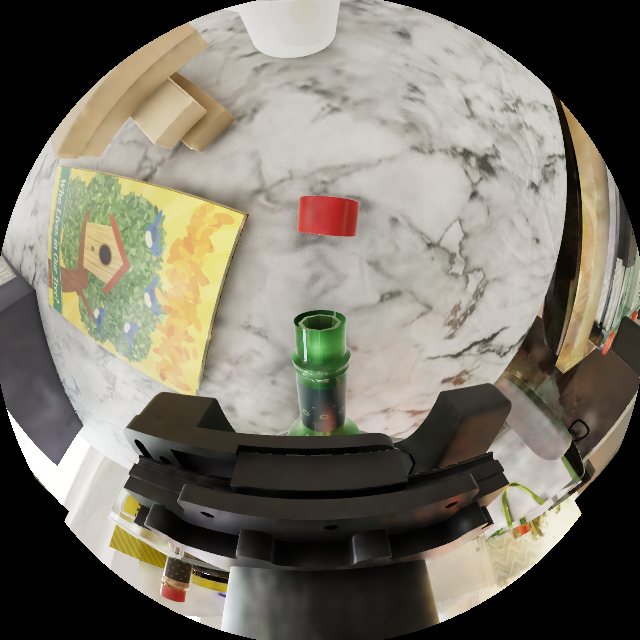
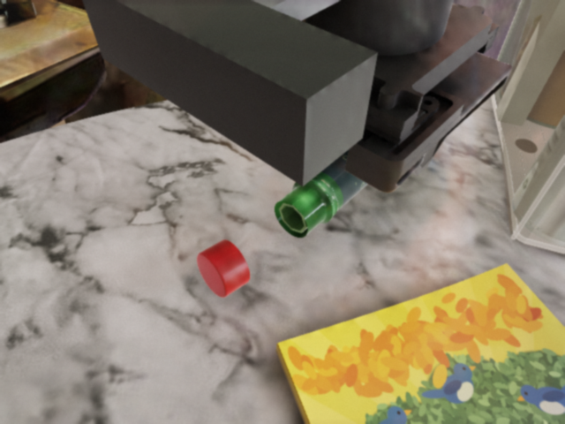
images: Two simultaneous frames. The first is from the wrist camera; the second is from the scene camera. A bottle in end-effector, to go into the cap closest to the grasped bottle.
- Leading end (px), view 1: (319, 319)
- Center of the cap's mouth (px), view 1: (326, 232)
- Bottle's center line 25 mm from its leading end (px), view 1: (321, 367)
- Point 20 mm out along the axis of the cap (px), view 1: (322, 279)
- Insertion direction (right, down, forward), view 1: [0.08, -0.89, -0.45]
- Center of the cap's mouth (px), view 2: (234, 261)
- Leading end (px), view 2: (290, 219)
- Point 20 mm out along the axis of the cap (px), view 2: (266, 241)
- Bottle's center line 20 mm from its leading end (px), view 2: (315, 199)
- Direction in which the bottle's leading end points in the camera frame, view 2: [-0.66, 0.53, -0.53]
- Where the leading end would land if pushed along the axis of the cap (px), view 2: (234, 253)
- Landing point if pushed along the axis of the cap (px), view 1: (327, 233)

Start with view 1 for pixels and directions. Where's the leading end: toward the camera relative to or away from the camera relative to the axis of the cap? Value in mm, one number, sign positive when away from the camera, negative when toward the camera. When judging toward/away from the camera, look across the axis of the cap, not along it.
-6

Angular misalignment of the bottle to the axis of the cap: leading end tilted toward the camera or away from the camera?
Away

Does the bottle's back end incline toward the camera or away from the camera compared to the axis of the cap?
Toward
